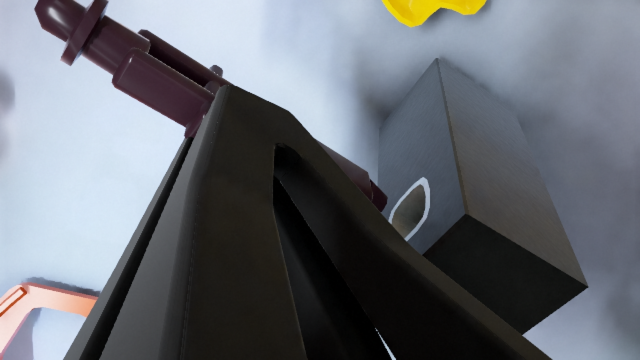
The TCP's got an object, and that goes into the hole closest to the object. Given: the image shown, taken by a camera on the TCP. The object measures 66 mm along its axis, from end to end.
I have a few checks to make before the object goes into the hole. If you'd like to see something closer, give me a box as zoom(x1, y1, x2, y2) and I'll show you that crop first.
zoom(320, 120, 470, 270)
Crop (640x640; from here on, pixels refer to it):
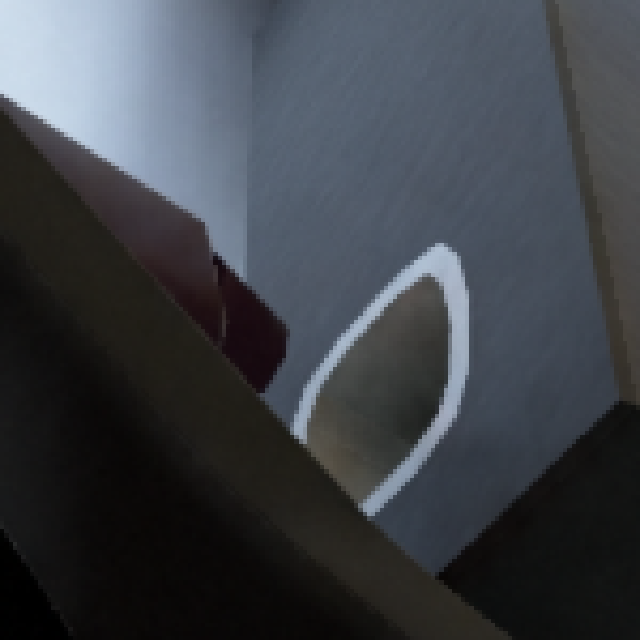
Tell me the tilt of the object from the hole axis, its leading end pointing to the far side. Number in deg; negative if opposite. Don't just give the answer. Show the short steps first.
If it were straight, the object would be seen about 71° from end-on
It's seen about 57° from end-on
Its rear end leans 71 - 57 = 14° to the near side, so its leading end points to the far side
Answer: 14
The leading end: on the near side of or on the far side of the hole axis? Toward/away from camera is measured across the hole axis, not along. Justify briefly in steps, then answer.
Leading end at (246, 365), hole at (374, 401)
Gap along the axis ≈ 7.3 mm
Pushed straight in, it lands at (375, 440)
Its miss has a component of 20.3 px to the near side
Scale that way ≈ 8.37 px/mm
Offset = 20.3 / 8.37 = 2.4 mm
Answer: near side
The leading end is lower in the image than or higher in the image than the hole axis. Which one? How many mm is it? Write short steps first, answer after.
Leading end at (246, 365), hole at (374, 401)
Gap along the axis ≈ 7.3 mm
Pushed straight in, it lands at (375, 440)
Its miss has a component of 33.1 px toward the bottom of the picture
Scale that way ≈ 21.26 px/mm
Offset = 33.1 / 21.26 = 1.6 mm
Answer: lower, 1.6 mm
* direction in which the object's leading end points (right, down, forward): [0.77, 0.46, 0.44]
